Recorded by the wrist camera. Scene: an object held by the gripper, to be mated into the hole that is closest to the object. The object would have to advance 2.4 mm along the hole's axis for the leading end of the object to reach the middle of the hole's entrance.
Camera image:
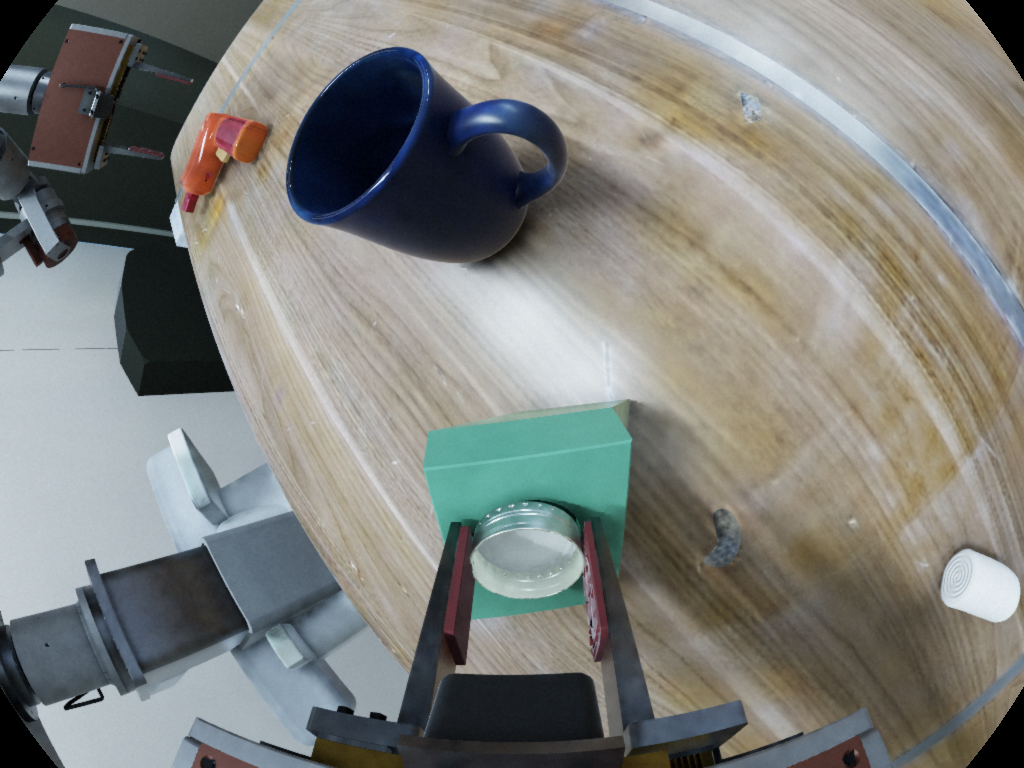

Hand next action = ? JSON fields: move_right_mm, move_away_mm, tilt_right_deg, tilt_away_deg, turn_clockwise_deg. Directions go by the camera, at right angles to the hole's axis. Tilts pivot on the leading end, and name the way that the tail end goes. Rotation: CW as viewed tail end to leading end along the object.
{"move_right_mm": -0.2, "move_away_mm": 4.0, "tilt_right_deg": 7, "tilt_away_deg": 0, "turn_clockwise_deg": 0}
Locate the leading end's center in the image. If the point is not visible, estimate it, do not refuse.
[526, 538]
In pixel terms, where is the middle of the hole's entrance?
[526, 541]
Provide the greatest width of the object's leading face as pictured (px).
106 px
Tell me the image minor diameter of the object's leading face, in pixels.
70 px
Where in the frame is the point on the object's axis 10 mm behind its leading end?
[526, 559]
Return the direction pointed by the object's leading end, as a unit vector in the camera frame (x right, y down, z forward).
[0.02, -0.43, 0.90]
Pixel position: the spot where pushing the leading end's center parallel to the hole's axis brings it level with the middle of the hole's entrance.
[525, 534]
